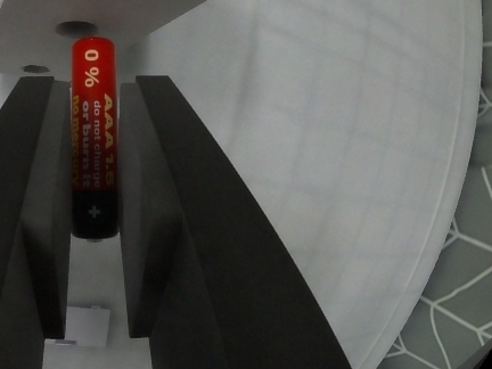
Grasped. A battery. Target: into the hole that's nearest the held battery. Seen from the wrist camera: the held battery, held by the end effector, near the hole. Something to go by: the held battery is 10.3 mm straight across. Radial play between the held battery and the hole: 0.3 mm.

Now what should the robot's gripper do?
Swing the battery's back end 4.3° away from the camera, pivoting on its leading end. Move the battery 4.0 mm left. Then slide it straight in.

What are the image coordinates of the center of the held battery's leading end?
[93, 43]

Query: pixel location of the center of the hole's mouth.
[77, 30]

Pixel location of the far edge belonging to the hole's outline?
[77, 38]

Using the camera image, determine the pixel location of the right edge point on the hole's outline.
[99, 30]

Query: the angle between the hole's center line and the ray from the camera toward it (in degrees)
67.3

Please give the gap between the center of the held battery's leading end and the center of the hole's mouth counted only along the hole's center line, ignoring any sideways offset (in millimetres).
3.3

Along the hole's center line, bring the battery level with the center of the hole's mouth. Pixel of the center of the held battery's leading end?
[93, 30]

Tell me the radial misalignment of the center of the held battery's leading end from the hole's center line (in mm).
4.0
